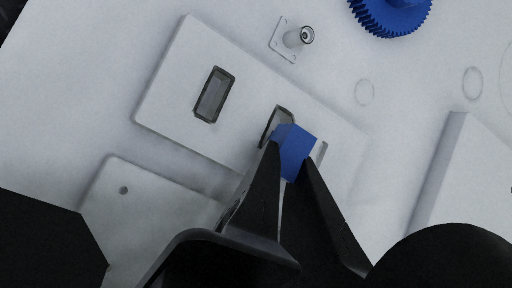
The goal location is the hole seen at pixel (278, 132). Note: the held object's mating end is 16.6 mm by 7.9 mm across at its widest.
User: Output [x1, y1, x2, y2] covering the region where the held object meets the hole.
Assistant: [190, 100, 320, 230]
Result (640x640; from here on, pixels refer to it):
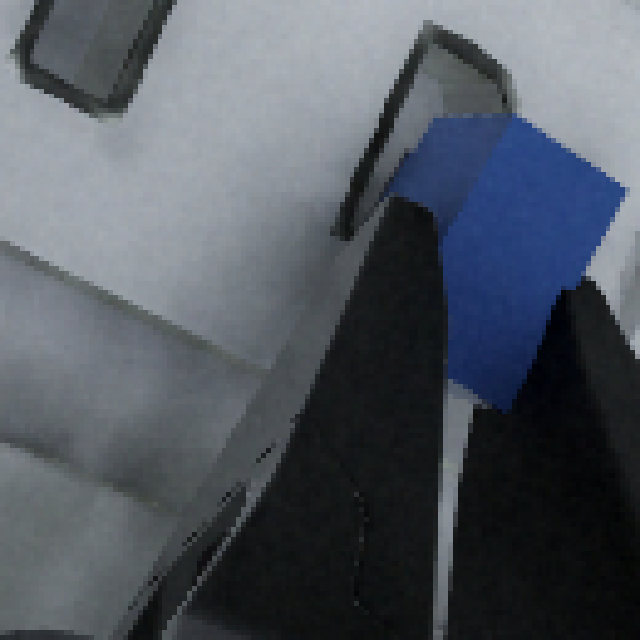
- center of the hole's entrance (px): [436, 158]
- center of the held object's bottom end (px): [396, 247]
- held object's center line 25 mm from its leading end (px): [505, 262]
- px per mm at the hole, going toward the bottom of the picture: 10.5
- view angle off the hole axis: 33°
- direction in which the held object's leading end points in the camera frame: [-0.32, -0.03, 0.95]
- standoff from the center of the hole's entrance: 3.6 mm
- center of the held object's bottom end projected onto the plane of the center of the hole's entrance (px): [376, 244]
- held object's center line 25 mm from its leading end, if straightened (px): [556, 272]
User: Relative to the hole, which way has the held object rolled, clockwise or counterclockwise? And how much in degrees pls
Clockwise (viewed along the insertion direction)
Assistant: clockwise, 5°
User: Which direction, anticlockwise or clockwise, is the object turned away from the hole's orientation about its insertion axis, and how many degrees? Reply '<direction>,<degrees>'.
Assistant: clockwise,5
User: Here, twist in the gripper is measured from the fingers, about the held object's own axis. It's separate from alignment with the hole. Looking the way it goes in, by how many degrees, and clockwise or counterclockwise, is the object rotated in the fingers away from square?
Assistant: It's rotated 8° clockwise away from square.
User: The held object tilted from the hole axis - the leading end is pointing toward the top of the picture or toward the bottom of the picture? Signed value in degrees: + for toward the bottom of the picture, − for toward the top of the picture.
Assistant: +1
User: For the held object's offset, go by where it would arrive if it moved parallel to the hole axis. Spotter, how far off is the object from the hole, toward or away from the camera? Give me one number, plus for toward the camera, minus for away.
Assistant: +5.6 mm
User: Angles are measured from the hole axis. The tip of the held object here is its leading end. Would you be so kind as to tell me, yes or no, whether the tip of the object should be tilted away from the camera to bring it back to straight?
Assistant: No
